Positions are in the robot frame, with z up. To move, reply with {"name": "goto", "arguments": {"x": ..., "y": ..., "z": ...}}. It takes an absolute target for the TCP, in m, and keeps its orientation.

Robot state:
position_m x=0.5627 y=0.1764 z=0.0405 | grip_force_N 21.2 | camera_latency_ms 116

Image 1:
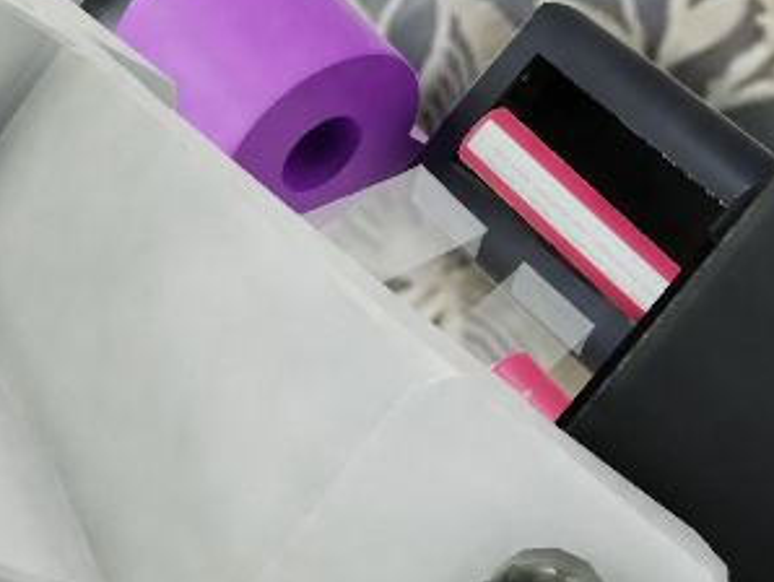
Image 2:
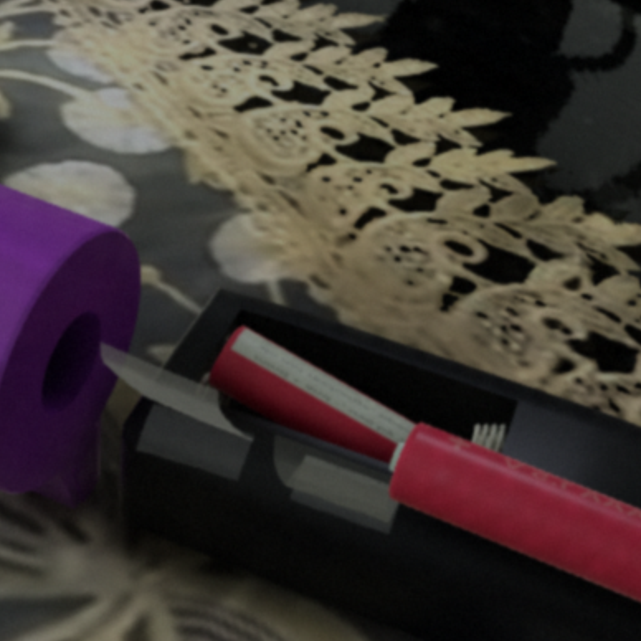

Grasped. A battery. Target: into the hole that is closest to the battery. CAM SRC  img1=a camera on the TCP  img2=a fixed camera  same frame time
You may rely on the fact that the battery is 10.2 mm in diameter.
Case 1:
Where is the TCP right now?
x=0.5627 y=0.1764 z=0.0405
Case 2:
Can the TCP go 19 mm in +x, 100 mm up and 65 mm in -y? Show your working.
Now at x=0.5627 y=0.1764 z=0.0405
Move by x=0.0190 y=-0.0650 z=0.1000
x: 0.5627 + 0.0190 = 0.5817
y: 0.1764 - 0.0650 = 0.1114
z: 0.0405 + 0.1000 = 0.1405
So: {"name": "goto", "arguments": {"x": 0.5817, "y": 0.1114, "z": 0.1405}}
